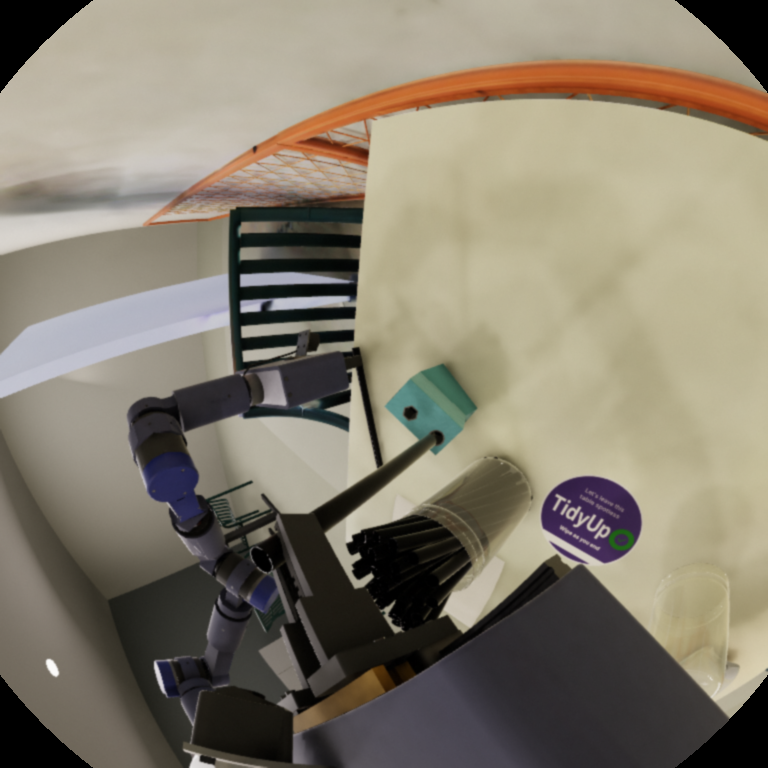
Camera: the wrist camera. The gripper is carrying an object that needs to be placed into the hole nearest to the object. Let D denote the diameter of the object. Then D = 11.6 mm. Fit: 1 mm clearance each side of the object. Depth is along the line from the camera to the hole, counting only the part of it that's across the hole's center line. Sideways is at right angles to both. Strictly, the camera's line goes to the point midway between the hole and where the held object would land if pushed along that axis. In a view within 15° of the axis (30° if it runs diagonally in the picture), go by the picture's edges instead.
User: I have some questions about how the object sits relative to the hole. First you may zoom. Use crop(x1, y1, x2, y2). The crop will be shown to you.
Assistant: crop(370, 390, 470, 490)
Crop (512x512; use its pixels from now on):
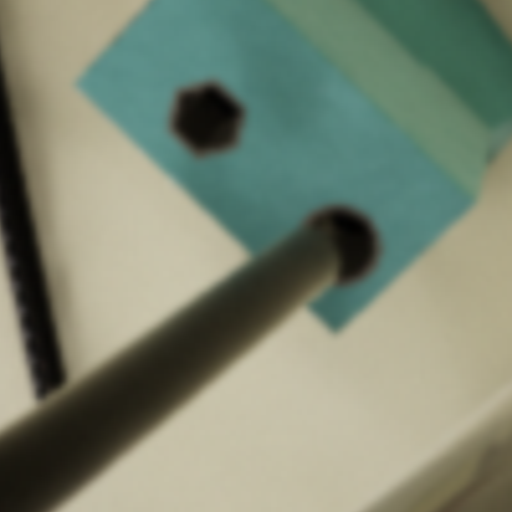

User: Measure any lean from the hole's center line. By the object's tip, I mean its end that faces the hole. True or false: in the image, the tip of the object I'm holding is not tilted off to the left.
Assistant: True

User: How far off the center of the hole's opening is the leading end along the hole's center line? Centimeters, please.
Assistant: Can't tell exactly at this size: probably 1.80 to 5.10 cm. A closer look would settle it.
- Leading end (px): (307, 260)
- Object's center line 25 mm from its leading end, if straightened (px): (282, 311)
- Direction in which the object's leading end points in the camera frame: [0.43, -0.08, 0.90]
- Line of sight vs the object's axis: 22.4°
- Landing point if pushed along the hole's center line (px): (333, 207)
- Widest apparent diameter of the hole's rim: 72 px
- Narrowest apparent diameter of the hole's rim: 67 px

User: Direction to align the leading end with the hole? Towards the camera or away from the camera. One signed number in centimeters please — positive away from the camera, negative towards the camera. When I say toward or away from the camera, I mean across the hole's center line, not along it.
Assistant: 0.64

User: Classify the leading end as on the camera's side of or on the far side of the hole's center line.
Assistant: Camera's side
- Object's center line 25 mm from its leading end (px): (259, 297)
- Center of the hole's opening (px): (338, 245)

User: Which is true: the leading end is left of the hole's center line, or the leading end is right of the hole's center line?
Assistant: Left
